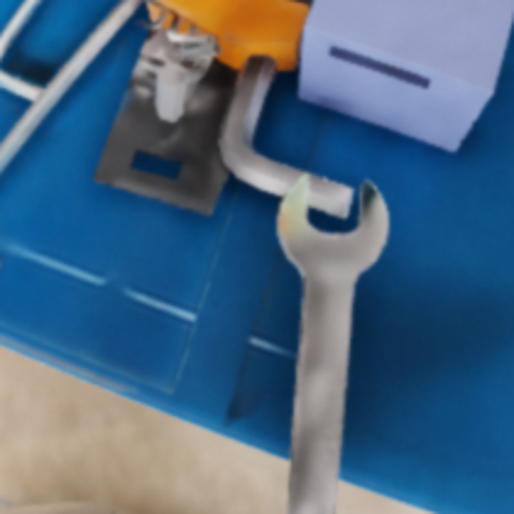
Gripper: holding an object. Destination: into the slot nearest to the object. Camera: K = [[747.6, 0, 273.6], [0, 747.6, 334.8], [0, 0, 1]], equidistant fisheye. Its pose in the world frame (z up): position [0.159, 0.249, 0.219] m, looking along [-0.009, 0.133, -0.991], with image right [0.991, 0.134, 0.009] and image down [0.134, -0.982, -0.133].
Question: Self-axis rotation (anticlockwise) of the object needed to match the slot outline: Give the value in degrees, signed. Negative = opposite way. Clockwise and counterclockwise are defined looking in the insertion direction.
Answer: 2
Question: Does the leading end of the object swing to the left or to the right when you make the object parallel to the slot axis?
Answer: Right
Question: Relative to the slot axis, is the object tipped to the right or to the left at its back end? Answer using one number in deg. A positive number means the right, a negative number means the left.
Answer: 15
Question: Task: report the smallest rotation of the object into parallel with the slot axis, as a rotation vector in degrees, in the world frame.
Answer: [-3, 1, -15]
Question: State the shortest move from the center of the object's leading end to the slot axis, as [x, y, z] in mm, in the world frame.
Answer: [0.6, -0.1, -2.3]
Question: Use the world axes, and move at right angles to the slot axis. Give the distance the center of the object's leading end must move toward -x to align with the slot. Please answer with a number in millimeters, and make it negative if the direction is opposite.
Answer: -0.6
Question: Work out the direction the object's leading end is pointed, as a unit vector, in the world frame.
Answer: [-0.05, 1.00, 0.06]
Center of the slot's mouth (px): [378, 66]
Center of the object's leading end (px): [336, 178]
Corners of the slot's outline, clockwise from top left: [328, 44], [431, 79], [427, 89], [327, 54]
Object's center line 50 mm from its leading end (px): [321, 374]
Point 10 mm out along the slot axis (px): [368, 96]
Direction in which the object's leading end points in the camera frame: [0.08, -0.99, 0.08]
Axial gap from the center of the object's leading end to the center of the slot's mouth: 36.4 mm
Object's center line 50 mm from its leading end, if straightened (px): [270, 362]
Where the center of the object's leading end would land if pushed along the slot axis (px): [377, 62]
